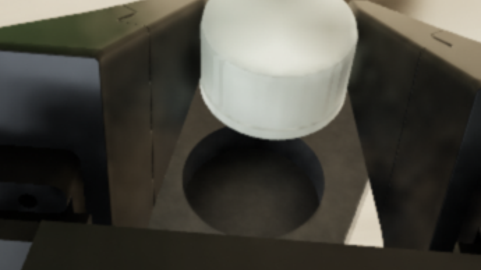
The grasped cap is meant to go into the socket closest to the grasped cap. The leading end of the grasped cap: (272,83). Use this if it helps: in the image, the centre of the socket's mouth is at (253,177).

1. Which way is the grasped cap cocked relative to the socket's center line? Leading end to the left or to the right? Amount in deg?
0 degrees

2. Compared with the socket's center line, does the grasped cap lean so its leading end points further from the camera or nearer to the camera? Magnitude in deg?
1 degree further

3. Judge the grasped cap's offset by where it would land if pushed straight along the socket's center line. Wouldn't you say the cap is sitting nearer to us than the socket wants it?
No
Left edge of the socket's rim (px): (182,170)
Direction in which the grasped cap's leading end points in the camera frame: [-0.06, 0.68, 0.74]
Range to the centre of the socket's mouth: 17.7 cm

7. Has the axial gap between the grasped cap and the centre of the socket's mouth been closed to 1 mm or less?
No
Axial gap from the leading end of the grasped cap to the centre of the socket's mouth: 33 mm
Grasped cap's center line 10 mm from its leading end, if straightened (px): (276,51)
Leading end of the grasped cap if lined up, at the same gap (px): (261,88)
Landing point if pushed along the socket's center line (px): (263,172)
